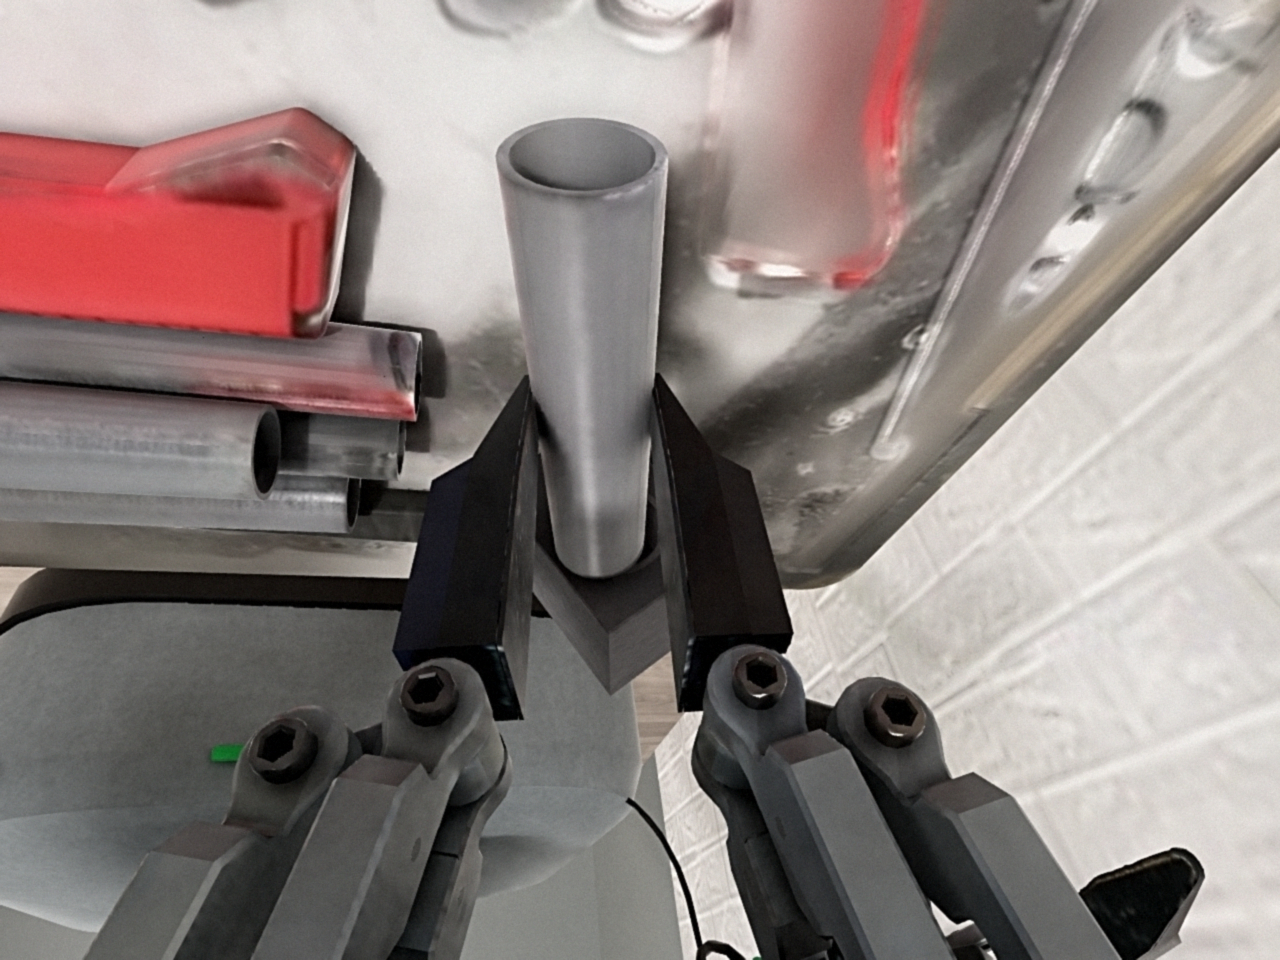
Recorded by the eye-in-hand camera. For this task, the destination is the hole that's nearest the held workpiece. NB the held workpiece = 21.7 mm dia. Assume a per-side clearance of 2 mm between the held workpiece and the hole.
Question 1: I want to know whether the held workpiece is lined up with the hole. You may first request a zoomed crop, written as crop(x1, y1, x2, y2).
crop(300, 220, 850, 770)
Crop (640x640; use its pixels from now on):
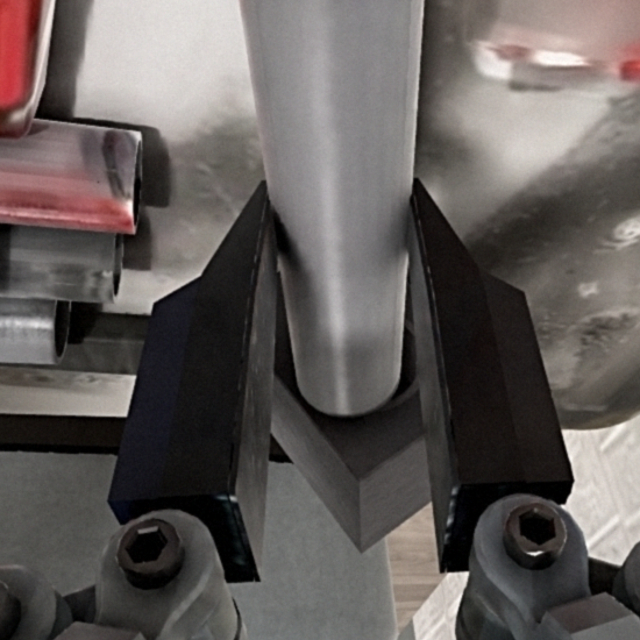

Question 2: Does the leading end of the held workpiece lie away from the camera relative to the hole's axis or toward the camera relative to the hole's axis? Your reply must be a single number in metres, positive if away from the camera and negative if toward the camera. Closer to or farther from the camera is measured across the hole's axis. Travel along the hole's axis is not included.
-0.0091

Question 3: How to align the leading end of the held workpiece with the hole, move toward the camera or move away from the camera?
Away

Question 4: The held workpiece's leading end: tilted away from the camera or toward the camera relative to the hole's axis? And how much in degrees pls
1° away

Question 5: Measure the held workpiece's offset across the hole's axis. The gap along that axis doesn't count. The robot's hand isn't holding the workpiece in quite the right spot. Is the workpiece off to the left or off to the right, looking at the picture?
It's off to the left.

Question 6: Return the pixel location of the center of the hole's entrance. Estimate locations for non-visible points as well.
(364, 356)

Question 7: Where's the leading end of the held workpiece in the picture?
(348, 371)

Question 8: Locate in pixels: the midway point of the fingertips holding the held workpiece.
(340, 189)

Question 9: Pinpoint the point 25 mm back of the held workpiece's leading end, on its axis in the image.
(345, 298)

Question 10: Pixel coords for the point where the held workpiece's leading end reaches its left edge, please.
(296, 373)

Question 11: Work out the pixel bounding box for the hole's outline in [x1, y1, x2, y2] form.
[307, 312, 420, 405]

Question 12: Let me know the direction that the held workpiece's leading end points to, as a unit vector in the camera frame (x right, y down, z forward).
[-0.03, 0.61, 0.79]

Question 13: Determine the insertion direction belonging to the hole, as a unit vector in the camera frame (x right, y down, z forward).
[-0.03, 0.63, 0.77]

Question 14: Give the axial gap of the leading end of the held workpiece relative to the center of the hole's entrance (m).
0.0078

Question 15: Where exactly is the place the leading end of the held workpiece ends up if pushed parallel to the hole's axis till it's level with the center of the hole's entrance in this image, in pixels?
(349, 391)

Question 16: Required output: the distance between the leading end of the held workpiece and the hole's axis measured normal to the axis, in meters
0.0097
